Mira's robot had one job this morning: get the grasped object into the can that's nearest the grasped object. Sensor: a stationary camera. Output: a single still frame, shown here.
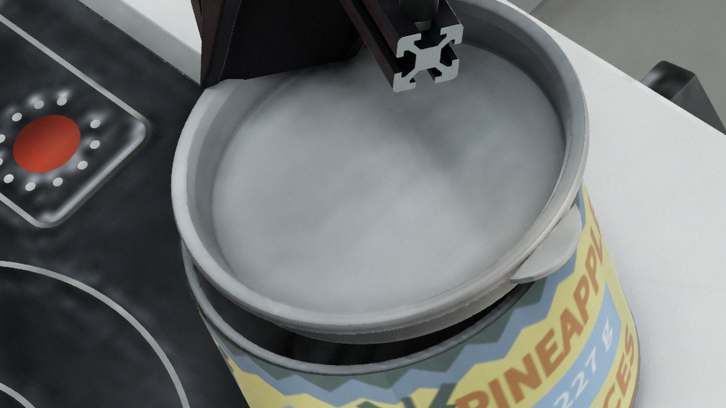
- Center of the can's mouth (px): (372, 202)
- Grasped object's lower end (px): (390, 187)
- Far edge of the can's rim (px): (314, 69)
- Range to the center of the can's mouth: 52.8 cm
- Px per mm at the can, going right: 6.5
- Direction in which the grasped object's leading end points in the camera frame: [0.26, 0.60, 0.76]
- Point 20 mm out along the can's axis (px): (338, 125)
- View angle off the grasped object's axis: 39°
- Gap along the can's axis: 3 mm
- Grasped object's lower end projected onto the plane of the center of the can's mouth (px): (395, 197)
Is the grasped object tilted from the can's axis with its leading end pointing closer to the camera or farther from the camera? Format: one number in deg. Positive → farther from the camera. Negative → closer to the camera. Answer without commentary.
-1
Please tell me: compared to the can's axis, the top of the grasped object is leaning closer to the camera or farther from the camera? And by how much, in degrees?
Farther, 1°
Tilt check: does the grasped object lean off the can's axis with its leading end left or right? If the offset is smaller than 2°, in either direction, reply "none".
none
